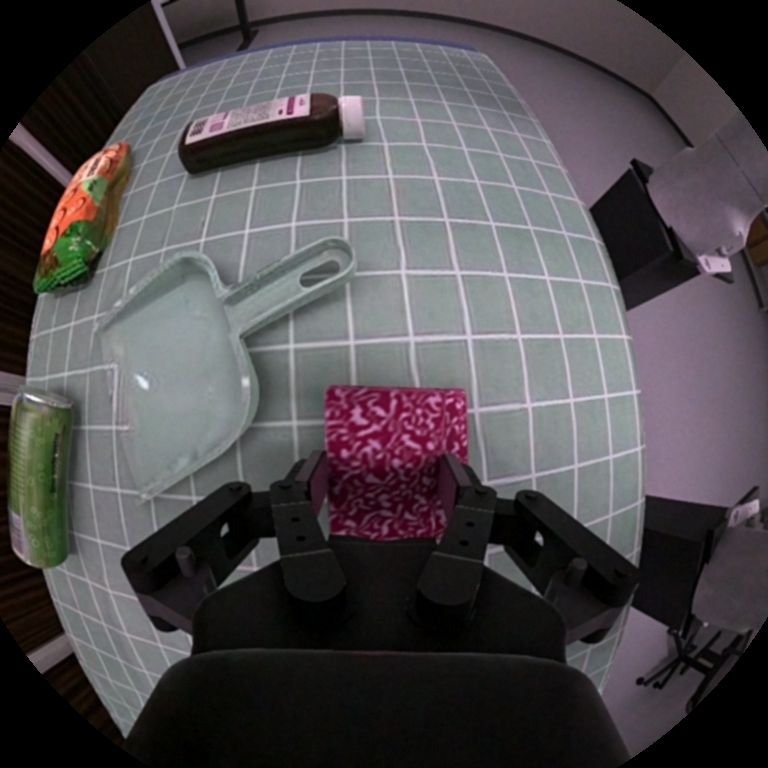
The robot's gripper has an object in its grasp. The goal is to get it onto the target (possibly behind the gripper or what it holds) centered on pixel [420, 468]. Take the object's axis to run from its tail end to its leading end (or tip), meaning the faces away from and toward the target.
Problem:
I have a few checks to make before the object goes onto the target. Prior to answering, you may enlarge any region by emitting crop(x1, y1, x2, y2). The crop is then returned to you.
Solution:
crop(260, 320, 530, 590)
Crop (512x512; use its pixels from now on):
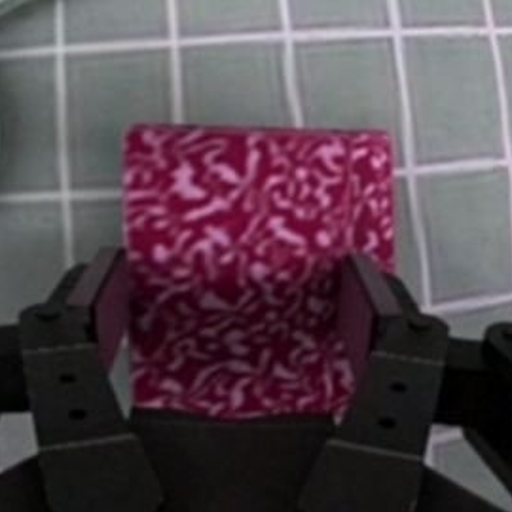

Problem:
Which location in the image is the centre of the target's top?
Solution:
(305, 282)

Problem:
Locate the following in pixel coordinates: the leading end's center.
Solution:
(234, 291)

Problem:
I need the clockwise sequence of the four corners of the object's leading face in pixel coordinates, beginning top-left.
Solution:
(125, 122), (354, 129), (326, 423), (133, 418)

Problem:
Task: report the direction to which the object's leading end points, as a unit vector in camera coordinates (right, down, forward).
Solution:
[0.01, -0.14, 0.99]

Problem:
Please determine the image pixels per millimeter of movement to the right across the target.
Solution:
3.3

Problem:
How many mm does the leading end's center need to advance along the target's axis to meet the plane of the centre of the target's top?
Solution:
Can't tell exactly when looking along the axis: roughly 2 to 21 mm. A look from the side would help.

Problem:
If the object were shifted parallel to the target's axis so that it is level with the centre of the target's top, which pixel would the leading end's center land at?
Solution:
(230, 282)

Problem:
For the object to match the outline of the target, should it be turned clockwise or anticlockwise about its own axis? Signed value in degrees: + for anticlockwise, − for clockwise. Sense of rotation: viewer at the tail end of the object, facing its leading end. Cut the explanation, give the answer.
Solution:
1

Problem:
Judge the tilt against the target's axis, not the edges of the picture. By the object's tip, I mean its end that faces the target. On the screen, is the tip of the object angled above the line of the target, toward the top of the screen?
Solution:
Yes

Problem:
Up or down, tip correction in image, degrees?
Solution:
Down 16°

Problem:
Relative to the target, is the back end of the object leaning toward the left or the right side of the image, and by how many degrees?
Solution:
Toward the left side, 4 degrees

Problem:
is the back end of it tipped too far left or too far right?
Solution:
left
